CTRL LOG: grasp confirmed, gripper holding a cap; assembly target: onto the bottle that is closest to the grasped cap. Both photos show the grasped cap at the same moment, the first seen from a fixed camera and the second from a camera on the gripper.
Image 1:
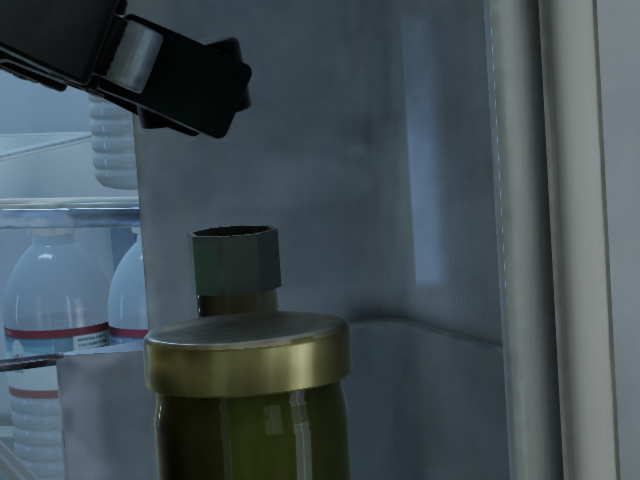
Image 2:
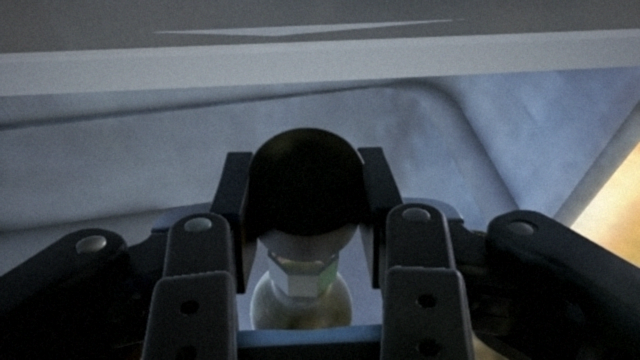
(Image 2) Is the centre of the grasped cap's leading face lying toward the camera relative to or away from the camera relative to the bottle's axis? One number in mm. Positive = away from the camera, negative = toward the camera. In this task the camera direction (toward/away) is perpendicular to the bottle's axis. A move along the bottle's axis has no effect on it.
-7.8
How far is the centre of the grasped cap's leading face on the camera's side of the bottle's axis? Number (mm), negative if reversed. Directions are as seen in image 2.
7.8
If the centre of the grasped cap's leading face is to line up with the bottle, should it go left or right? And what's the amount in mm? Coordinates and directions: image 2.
Left, 0.5 mm
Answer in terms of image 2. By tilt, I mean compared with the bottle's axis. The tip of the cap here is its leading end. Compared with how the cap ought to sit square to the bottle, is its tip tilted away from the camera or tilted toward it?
Away from the camera
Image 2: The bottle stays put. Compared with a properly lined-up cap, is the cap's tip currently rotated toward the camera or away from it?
The tip is rotated 7.4° away from the camera.
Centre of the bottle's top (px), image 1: (231, 230)
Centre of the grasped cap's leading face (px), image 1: (196, 117)
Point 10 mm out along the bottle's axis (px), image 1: (229, 194)
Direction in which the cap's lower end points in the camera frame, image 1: [0.18, 0.97, 0.14]
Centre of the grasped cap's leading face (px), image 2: (305, 210)
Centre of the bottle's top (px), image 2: (303, 243)
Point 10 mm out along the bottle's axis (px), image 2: (303, 227)
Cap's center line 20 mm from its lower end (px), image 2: (306, 175)
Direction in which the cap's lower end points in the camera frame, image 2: [-0.03, 0.49, 0.87]
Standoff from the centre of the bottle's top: 31.9 mm
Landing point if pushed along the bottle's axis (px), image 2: (304, 264)
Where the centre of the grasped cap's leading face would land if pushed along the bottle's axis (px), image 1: (204, 232)
